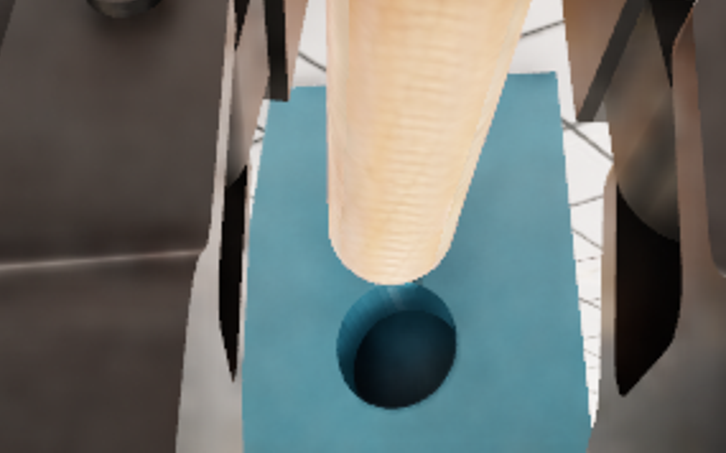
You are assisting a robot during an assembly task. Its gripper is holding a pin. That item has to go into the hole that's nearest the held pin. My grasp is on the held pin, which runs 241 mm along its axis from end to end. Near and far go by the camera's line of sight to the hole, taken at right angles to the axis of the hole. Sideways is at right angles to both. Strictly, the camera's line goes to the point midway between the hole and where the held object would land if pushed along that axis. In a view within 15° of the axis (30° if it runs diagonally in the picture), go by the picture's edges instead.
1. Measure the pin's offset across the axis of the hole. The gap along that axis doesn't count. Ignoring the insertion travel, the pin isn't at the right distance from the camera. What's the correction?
Bring it closer to the camera.

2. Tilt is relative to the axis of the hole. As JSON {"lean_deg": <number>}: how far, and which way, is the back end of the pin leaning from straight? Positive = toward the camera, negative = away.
{"lean_deg": 7}

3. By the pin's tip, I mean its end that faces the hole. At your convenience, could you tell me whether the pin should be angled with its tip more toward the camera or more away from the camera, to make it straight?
Toward

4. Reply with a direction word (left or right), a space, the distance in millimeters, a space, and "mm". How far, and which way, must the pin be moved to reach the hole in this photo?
left 8.8 mm

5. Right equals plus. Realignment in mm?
-8.8 mm

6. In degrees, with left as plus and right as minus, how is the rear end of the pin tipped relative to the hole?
-10°

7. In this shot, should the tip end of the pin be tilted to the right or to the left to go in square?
It should be tilted to the right.

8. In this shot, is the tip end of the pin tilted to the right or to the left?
It's tilted to the left.
